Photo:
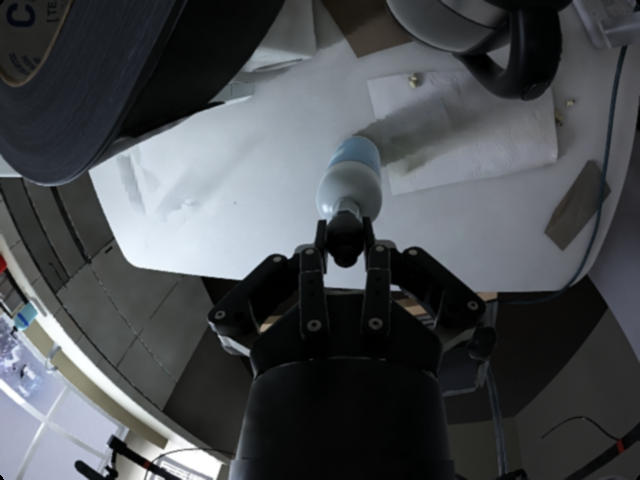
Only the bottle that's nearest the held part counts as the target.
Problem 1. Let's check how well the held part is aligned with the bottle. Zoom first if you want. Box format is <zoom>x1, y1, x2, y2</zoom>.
<zoom>280, 170, 390, 280</zoom>
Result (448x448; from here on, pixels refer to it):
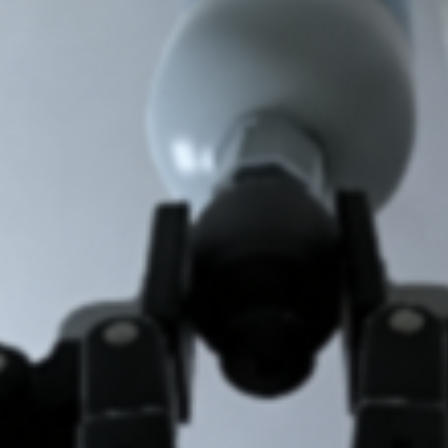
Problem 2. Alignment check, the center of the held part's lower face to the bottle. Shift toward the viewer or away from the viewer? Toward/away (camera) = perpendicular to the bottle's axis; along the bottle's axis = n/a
away
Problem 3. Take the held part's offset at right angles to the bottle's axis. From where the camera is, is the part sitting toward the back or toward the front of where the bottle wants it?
front
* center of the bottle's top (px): (265, 204)
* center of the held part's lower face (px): (264, 243)
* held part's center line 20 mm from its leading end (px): (266, 306)
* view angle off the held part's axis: 32 degrees
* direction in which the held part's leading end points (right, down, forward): [0.06, -0.56, 0.83]
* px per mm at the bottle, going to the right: 4.9
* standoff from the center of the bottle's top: 23.1 mm
